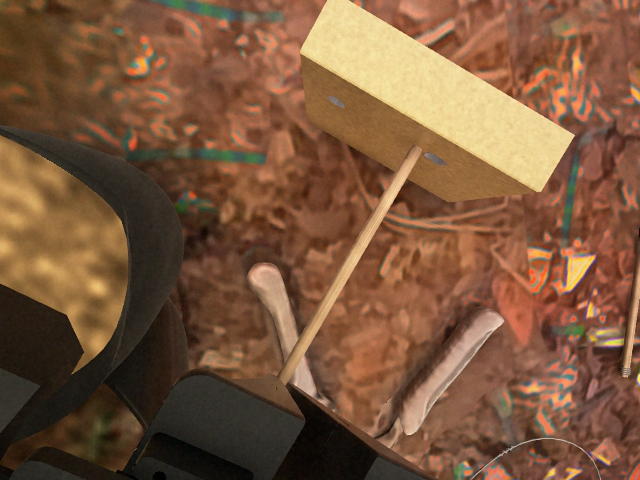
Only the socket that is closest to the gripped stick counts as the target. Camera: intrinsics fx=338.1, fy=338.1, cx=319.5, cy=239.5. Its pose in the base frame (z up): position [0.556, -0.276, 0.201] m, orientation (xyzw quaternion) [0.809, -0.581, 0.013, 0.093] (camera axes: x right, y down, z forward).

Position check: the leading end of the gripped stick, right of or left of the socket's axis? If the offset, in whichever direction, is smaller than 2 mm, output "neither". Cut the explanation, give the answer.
left

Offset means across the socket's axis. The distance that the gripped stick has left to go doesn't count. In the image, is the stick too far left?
Yes

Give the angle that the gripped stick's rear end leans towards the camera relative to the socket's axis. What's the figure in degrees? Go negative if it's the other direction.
4

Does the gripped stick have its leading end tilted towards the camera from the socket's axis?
no

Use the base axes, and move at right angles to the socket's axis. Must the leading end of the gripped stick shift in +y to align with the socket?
no

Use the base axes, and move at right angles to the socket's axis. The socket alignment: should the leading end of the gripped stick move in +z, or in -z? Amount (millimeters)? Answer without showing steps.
2.6 mm -z

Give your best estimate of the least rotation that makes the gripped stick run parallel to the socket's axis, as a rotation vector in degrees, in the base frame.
[-1, -3, 2]

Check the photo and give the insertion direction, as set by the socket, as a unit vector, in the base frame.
[0.98, -0.18, 0.00]

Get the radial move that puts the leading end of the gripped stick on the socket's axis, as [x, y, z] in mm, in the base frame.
[-1.9, -10.1, -2.6]

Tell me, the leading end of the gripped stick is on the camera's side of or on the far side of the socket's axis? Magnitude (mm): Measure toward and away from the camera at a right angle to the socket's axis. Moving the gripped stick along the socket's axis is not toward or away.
5.8 mm to the camera's side

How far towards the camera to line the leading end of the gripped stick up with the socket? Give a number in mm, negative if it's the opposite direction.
-5.8
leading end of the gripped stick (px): [417, 147]
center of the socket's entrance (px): [434, 159]
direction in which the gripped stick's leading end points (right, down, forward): [0.50, -0.86, 0.01]
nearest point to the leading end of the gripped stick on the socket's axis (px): [433, 160]
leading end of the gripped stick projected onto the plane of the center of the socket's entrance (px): [418, 145]
